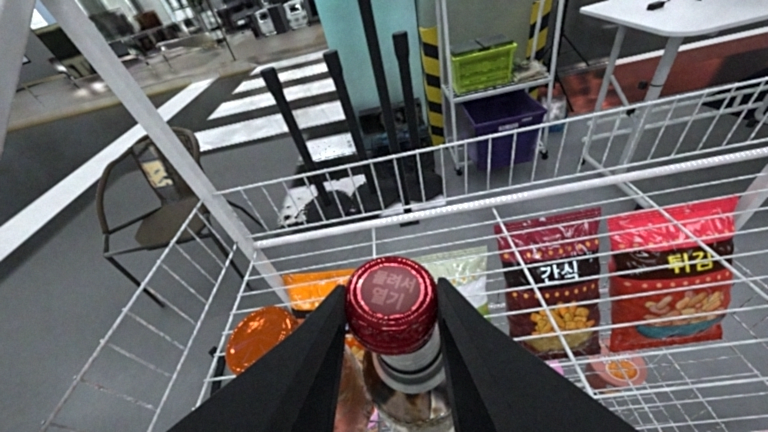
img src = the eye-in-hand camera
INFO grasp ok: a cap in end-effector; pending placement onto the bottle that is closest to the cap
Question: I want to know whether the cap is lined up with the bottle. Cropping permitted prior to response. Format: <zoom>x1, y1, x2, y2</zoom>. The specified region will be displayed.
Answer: <zoom>310, 230, 480, 400</zoom>
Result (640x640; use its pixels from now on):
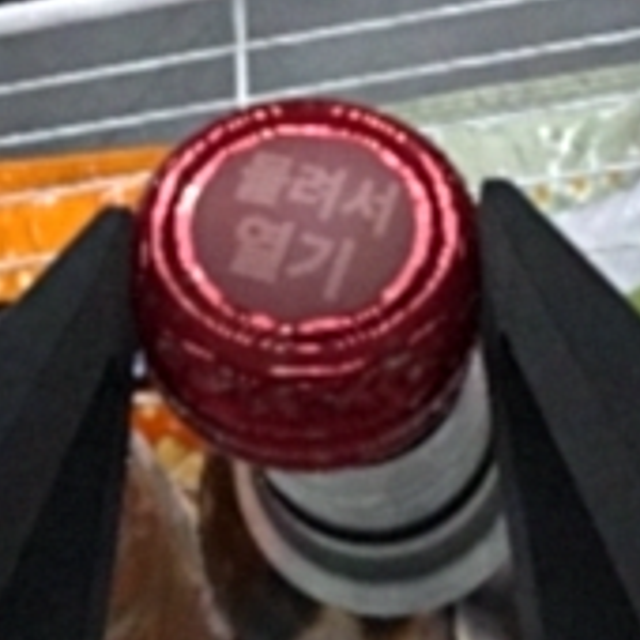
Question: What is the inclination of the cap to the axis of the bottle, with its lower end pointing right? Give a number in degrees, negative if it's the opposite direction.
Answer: -9
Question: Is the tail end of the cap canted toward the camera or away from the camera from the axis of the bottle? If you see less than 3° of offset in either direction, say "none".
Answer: none
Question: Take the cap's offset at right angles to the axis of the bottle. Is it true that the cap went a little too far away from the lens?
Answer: No
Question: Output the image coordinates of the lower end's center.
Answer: (308, 308)
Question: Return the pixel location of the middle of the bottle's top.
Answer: (354, 352)
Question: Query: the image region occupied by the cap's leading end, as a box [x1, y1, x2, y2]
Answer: [140, 175, 479, 478]
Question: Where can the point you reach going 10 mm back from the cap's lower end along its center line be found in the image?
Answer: (305, 254)
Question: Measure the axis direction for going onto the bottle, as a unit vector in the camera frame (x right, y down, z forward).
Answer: [0.20, 0.72, 0.66]
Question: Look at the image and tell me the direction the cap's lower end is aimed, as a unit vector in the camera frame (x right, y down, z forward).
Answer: [0.05, 0.78, 0.62]
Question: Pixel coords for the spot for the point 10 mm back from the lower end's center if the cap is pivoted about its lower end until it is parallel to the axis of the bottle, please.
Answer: (291, 261)
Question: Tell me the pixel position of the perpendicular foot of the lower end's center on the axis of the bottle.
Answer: (325, 264)
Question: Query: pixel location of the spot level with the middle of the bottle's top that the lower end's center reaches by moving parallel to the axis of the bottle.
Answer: (339, 394)
